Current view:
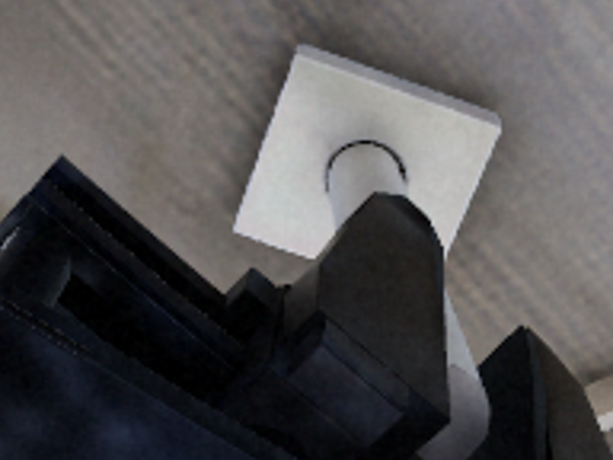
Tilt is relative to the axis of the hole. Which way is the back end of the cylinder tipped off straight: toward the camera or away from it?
The back end is tipped toward the camera.
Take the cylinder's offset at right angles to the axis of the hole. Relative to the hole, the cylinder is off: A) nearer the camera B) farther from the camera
A
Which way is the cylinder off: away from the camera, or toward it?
toward
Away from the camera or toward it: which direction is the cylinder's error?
Toward the camera.
